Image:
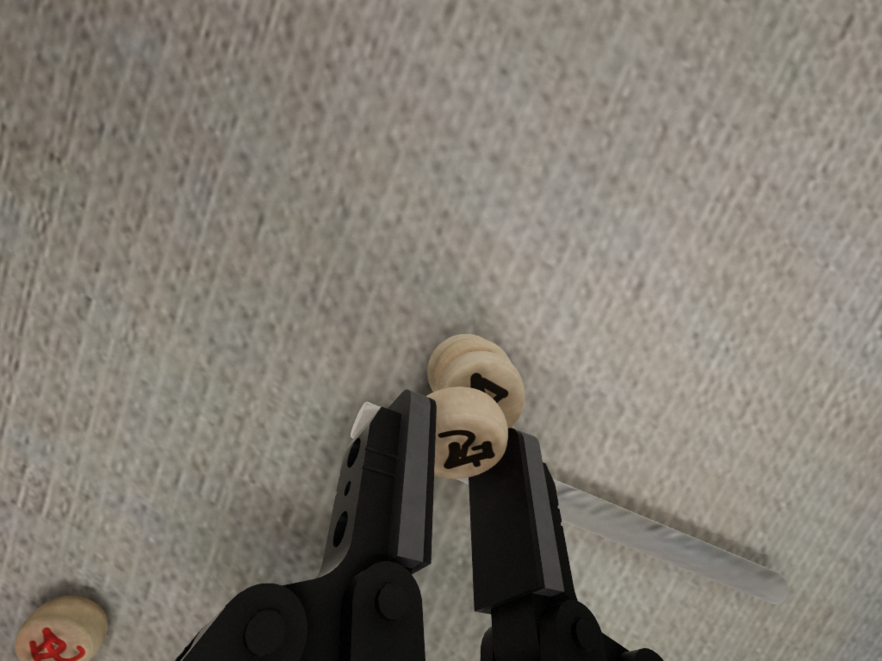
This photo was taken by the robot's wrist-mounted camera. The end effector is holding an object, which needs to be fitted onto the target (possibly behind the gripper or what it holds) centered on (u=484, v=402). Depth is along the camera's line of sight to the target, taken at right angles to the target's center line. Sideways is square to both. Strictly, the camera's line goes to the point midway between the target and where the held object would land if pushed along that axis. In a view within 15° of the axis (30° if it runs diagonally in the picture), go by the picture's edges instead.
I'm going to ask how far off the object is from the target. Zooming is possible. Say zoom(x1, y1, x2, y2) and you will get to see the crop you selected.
zoom(340, 290, 570, 520)
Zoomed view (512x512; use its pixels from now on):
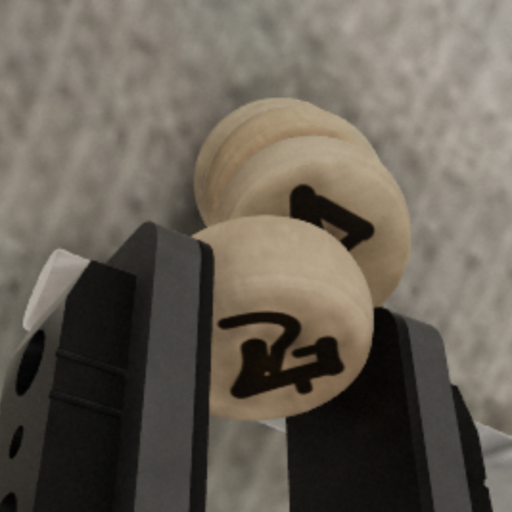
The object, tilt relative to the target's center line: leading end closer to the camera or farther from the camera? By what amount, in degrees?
21° closer
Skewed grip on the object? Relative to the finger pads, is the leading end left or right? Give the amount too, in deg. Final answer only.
0°
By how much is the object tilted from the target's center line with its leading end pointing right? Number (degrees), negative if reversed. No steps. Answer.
11
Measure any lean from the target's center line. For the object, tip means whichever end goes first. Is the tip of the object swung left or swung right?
It's swung right.
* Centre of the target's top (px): (320, 250)
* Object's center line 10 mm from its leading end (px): (264, 351)
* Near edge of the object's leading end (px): (214, 216)
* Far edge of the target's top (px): (355, 329)
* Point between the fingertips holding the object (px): (253, 365)
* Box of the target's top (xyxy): [226, 159, 412, 337]
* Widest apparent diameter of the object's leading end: 203 px
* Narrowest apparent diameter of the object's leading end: 139 px
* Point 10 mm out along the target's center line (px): (338, 284)
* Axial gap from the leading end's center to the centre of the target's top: 5 mm
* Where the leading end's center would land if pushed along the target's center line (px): (248, 264)
